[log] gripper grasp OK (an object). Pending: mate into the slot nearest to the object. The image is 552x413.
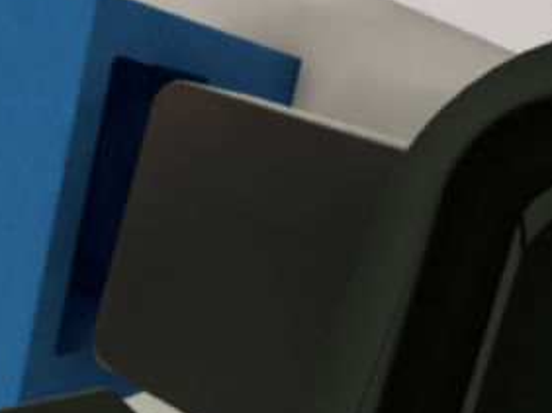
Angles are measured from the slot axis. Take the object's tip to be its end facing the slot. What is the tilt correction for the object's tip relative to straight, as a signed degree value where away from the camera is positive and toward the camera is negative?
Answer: +7.7°
